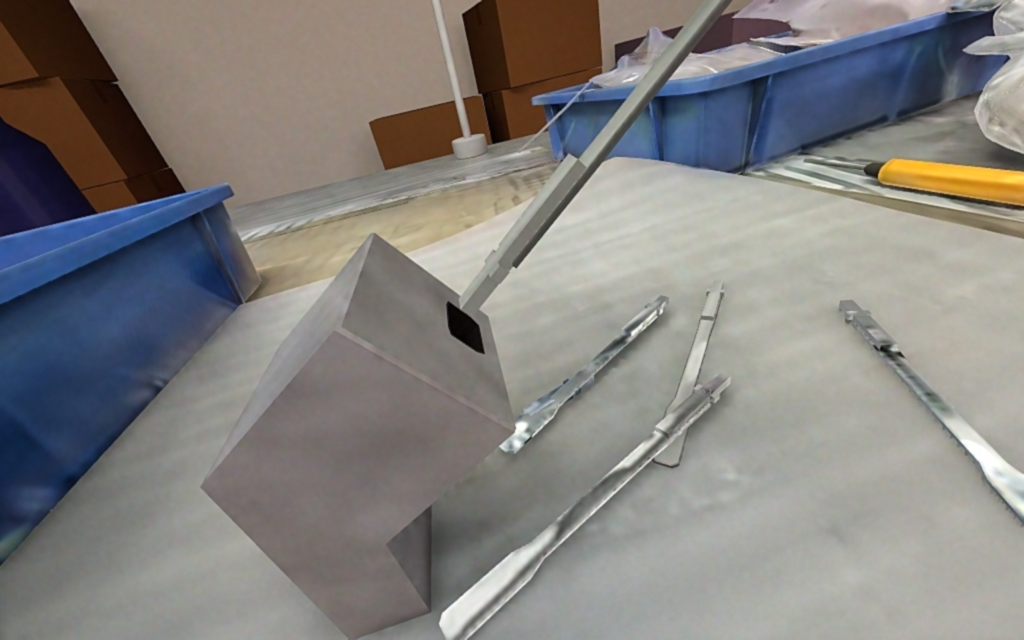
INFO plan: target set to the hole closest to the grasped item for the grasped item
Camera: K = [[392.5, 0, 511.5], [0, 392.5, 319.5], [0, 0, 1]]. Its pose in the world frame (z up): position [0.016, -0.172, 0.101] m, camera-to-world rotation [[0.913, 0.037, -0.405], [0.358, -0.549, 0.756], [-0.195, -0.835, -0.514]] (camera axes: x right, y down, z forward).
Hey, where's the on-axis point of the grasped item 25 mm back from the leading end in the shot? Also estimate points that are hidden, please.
(555, 194)

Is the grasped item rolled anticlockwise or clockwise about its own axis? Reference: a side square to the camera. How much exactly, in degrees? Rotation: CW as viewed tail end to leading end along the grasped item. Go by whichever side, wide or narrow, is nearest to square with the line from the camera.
23 deg anticlockwise

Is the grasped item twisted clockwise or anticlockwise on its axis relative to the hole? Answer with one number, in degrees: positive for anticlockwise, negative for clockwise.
2

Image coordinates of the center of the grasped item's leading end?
(465, 307)

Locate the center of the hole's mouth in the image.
(464, 327)

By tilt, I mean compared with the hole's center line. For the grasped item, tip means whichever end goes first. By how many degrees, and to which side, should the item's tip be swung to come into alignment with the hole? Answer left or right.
5 degrees, left

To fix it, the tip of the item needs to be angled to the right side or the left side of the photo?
It needs to be angled to the left side.

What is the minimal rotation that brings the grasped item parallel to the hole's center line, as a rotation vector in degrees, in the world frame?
[-4, 5, 1]

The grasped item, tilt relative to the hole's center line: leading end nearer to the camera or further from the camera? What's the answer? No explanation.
Further

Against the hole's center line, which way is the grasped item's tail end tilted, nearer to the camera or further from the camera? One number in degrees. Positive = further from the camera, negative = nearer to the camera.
-4

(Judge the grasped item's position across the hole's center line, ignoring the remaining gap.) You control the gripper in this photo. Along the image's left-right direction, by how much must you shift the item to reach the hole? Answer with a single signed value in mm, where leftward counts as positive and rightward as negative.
-2.5 mm

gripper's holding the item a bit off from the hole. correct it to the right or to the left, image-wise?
to the right

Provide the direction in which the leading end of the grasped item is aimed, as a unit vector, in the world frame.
[-0.67, -0.36, -0.65]

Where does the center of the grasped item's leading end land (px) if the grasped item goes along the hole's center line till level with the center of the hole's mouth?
(445, 328)

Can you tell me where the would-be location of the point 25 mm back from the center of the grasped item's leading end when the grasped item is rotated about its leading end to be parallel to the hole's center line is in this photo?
(565, 204)

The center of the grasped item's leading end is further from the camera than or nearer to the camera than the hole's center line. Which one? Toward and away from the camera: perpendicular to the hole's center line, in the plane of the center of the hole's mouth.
Nearer
